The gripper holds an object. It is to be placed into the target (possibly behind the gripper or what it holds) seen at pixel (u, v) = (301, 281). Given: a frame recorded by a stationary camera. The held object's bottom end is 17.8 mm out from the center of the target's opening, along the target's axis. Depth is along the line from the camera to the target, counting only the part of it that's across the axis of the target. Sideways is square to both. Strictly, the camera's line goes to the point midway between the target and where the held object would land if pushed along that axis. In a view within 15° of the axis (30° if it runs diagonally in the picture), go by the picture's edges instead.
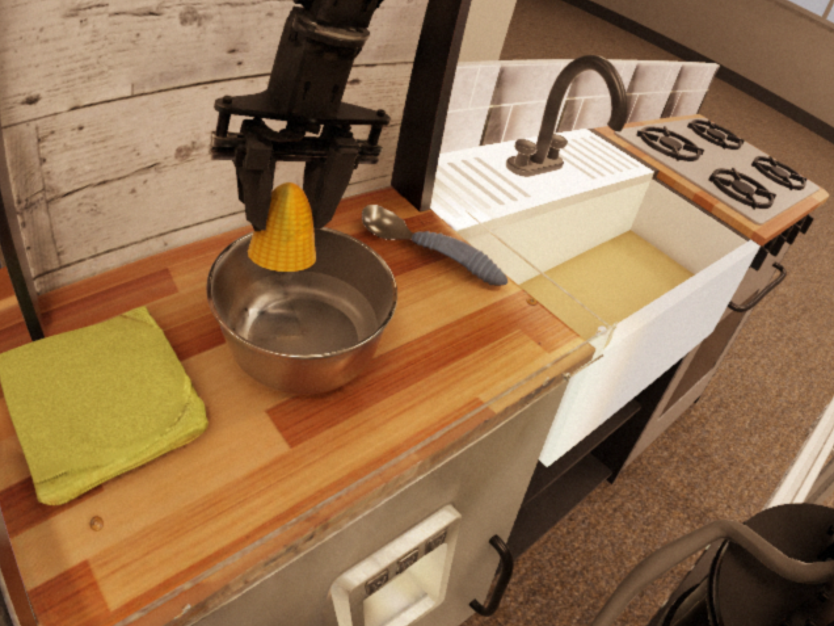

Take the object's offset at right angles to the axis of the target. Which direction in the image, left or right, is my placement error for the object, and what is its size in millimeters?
Left, 11.7 mm
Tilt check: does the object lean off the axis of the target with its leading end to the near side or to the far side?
near side
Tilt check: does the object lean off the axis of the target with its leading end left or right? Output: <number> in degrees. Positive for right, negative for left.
-6
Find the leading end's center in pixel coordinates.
[281, 254]
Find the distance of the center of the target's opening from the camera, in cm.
35.4 cm
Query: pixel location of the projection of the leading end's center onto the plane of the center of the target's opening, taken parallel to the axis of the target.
[282, 279]
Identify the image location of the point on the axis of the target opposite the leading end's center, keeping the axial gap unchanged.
[301, 256]
